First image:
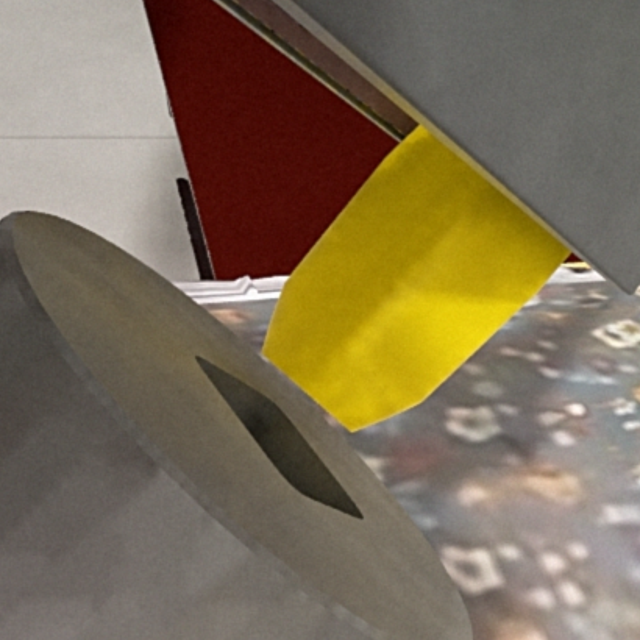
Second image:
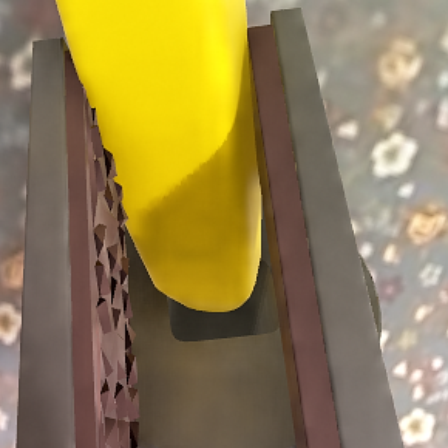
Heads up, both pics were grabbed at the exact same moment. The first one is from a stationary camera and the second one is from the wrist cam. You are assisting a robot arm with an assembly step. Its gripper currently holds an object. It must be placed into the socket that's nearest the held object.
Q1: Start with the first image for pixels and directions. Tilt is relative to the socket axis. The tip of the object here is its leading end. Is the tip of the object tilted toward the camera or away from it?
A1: toward
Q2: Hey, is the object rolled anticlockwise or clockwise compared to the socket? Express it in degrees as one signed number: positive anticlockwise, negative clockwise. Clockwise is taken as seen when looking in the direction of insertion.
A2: -19.4
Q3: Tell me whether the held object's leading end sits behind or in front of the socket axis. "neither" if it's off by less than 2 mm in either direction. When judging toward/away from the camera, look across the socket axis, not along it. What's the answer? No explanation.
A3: neither
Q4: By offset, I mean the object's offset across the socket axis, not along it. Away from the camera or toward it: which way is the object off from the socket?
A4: away
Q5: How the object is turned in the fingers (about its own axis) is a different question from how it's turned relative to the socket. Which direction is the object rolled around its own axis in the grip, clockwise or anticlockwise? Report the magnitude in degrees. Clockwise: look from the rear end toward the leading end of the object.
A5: clockwise, 15.9°
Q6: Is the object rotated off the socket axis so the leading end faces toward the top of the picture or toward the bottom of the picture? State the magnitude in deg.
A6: down, 4.3°
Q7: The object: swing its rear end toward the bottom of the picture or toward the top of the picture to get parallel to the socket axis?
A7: down
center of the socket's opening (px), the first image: [283, 440]
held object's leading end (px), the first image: [306, 393]
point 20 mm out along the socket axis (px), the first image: [426, 309]
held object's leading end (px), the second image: [212, 287]
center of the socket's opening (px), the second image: [222, 298]
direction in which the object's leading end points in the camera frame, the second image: [0.09, 0.63, 0.77]
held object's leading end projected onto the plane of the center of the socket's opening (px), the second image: [211, 301]
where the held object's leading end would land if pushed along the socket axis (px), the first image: [270, 425]
